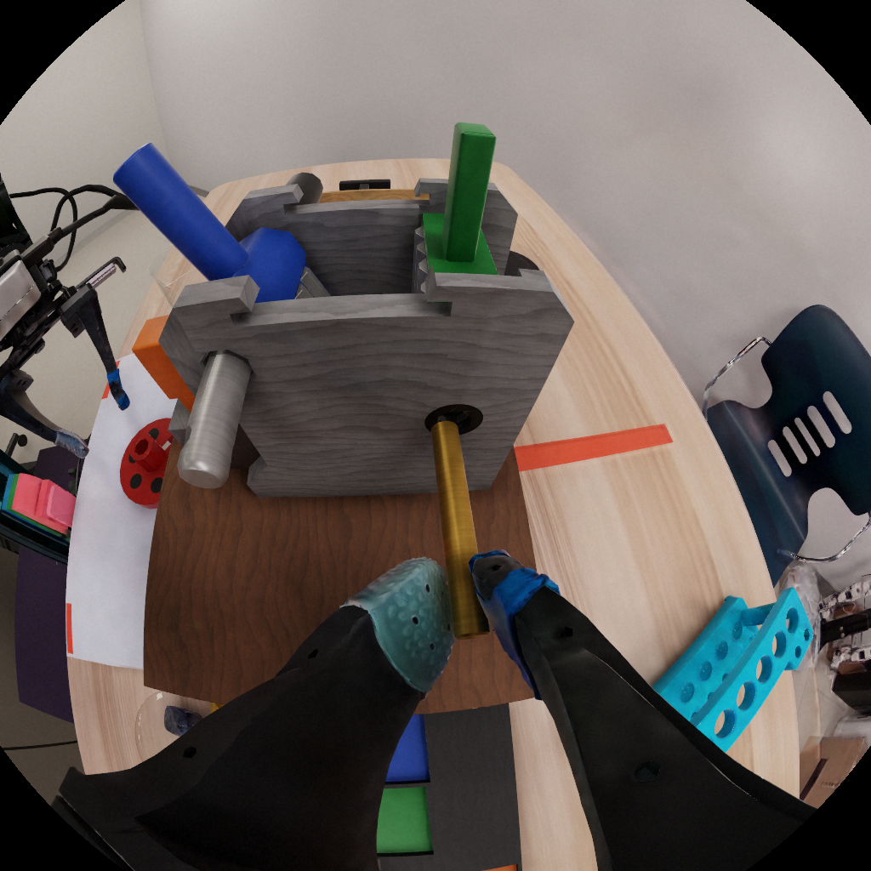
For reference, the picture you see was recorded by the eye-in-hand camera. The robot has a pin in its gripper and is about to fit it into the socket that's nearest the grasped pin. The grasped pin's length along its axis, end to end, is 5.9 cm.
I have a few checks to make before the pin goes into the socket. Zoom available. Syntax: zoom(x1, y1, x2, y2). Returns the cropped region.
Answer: zoom(370, 370, 510, 510)
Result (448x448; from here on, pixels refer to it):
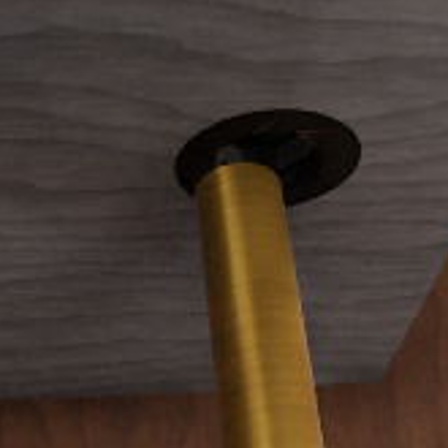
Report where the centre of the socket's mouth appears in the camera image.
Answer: (268, 161)
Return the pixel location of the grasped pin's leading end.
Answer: (237, 185)
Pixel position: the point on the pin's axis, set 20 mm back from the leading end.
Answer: (262, 372)
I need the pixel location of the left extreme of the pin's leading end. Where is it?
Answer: (194, 191)
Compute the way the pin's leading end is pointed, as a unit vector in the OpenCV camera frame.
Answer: [-0.09, -0.79, 0.61]
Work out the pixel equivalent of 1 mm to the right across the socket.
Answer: 10.5
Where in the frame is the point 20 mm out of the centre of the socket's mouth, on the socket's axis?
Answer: (289, 355)
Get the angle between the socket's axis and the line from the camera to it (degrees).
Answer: 58°
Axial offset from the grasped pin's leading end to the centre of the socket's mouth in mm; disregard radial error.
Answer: 3 mm
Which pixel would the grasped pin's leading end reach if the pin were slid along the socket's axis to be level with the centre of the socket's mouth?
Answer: (234, 154)
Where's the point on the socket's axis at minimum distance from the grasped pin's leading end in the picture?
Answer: (272, 192)
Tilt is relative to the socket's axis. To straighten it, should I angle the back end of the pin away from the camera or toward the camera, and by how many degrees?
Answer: Away from the camera, 8 degrees
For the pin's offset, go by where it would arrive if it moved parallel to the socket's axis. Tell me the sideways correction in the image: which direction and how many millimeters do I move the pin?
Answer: Right, 3 mm
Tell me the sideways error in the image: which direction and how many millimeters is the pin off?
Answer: Left, 3 mm
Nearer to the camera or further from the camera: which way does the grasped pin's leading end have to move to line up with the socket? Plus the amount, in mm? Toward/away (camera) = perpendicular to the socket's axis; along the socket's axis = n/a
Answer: Further, 2 mm
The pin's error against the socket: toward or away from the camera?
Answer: Toward
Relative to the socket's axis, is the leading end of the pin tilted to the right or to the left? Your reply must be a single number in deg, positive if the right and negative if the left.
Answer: -2
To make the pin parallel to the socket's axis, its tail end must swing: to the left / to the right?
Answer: Left
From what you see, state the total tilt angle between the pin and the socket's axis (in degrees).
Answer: 8°
